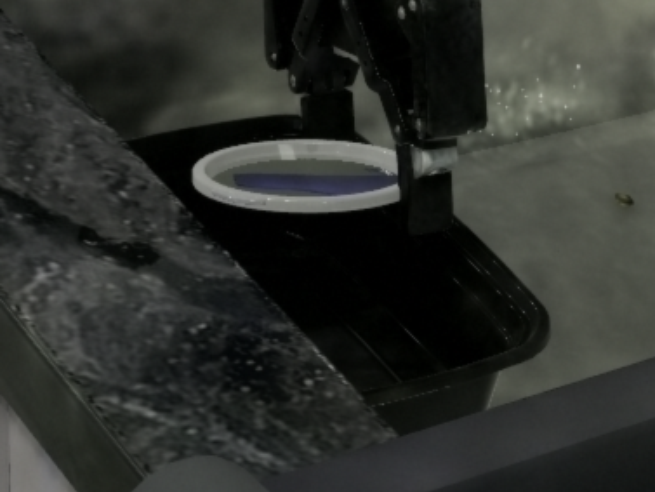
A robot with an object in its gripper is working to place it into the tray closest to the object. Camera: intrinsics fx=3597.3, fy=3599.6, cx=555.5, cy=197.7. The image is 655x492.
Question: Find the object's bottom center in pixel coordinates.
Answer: (312, 185)

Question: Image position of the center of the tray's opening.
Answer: (286, 249)

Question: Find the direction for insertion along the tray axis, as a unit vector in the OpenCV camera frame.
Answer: [-0.06, 0.88, 0.48]

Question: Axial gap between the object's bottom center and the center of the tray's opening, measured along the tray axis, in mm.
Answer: 24.0 mm

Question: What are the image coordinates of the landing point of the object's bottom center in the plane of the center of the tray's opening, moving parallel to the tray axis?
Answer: (310, 237)

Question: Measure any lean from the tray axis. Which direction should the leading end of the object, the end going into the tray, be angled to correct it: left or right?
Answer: left

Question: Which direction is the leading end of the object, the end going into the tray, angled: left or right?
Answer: right

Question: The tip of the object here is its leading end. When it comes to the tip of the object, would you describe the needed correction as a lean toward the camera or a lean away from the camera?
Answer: Away

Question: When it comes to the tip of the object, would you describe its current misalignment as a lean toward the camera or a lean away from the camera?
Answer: Toward

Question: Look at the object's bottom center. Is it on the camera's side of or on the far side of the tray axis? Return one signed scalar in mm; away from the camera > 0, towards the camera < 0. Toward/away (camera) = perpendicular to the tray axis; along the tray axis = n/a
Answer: 10.7

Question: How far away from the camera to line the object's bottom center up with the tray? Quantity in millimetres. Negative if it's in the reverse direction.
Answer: -10.7
